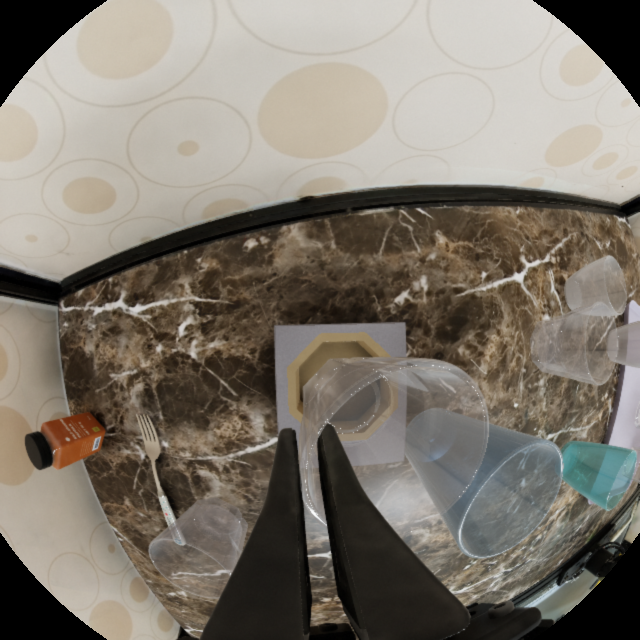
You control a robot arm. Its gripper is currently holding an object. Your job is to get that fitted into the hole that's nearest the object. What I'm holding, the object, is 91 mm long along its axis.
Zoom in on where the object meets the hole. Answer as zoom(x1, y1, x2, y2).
zoom(240, 300, 420, 480)
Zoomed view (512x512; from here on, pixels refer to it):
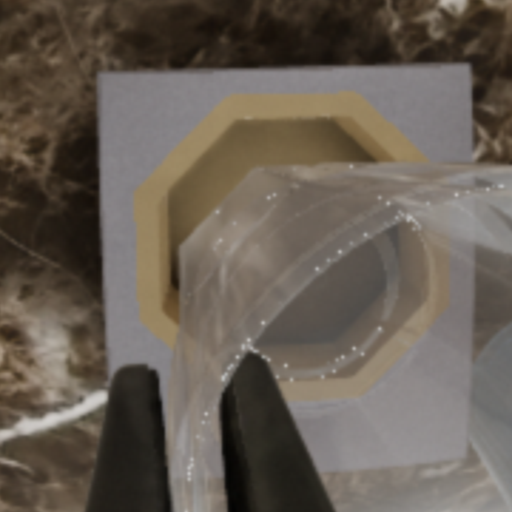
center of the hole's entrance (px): [296, 252]
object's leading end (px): [307, 289]
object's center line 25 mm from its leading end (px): [338, 322]
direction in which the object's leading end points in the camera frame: [-0.16, 0.01, 0.99]
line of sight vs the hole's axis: 11 deg
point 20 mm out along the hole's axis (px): [304, 267]
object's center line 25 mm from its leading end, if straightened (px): [320, 315]
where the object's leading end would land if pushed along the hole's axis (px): [304, 283]

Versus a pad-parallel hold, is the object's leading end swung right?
no

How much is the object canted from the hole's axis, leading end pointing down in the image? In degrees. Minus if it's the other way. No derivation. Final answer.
-5

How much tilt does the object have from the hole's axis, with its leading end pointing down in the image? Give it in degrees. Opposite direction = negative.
-5

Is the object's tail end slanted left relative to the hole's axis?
no

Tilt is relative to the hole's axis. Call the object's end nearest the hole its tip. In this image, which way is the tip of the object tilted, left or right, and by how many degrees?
Left, 9 degrees

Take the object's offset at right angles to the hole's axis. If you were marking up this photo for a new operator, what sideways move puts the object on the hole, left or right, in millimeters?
Left, 2 mm

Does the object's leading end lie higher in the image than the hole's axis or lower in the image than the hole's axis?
lower

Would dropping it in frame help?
No
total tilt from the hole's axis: 10 deg
